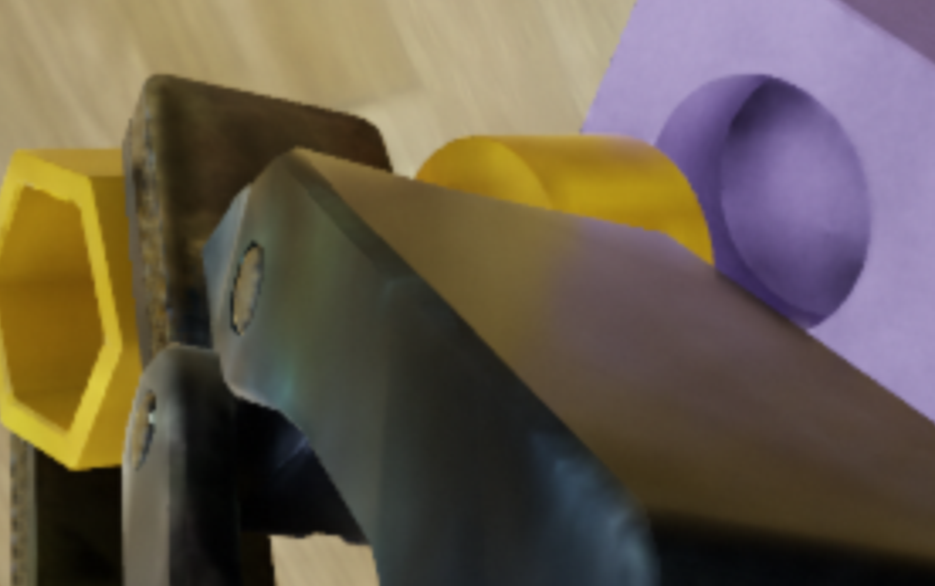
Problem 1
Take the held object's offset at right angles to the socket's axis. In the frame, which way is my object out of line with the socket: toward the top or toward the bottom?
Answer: bottom
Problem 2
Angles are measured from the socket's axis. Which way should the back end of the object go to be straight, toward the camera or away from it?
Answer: Toward the camera, by 8°.
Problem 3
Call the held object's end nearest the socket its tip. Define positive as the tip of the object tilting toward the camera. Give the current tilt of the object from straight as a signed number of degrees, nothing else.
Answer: 8
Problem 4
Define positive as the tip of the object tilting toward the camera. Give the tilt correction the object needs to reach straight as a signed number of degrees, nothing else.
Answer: -8
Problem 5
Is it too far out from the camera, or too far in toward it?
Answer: Too far out from the camera, 2.4 mm.
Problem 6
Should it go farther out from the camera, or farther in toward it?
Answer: Farther in toward the camera, 2.4 mm.
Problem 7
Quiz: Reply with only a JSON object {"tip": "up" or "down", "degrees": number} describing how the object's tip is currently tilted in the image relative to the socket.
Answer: {"tip": "down", "degrees": 7}
